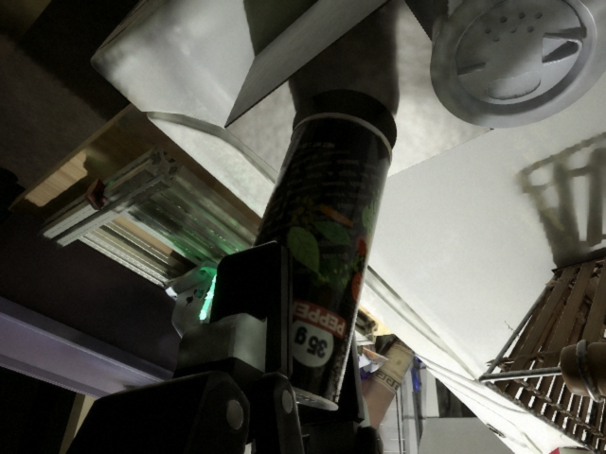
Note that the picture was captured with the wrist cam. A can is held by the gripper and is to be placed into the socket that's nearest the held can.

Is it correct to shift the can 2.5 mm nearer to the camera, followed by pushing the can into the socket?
No. That move goes the wrong way. Swing the can's tail end 5.3° to the right and 9.0° nearer to the camera, pivoting on its leading end. Shift the can 2.5 mm further from the camera. Then guide it straight in.

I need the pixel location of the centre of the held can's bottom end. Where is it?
x=341, y=149

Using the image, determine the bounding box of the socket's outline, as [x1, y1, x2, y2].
[292, 89, 396, 171]

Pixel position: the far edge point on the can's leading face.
x=336, y=178

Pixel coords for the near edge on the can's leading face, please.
x=346, y=113

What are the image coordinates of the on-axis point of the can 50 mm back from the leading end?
x=307, y=262

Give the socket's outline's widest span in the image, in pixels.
104 px

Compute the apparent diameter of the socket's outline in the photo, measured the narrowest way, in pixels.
82 px

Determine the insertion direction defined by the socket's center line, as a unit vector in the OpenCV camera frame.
[0.17, -0.79, 0.59]

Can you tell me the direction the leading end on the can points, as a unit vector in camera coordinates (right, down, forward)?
[0.27, -0.85, 0.45]

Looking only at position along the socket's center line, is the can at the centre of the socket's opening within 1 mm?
No

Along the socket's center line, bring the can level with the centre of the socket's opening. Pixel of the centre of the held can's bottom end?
x=344, y=129

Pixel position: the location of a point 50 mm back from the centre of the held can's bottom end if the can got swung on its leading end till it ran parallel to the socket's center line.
x=323, y=254

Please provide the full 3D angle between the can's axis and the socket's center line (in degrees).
10.4°
